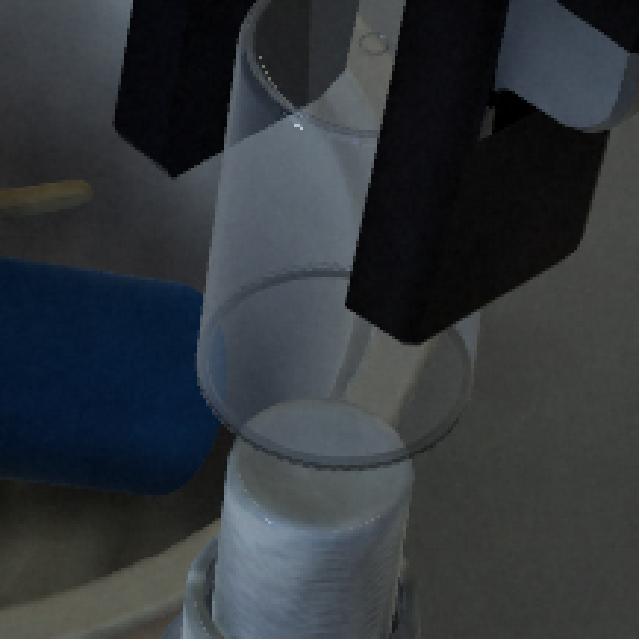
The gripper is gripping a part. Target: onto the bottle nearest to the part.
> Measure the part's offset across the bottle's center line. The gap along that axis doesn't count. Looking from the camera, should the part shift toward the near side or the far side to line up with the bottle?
Far side

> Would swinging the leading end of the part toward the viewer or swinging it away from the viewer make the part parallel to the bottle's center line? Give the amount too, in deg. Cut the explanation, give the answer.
0 degrees

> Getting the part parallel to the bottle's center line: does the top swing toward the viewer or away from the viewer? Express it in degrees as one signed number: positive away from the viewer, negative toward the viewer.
0
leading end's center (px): [334, 368]
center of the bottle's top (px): [321, 461]
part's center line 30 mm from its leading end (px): [366, 107]
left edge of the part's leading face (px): [196, 353]
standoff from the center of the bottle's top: 0.0148 m
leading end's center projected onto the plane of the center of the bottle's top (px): [321, 488]
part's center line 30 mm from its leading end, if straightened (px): [363, 106]
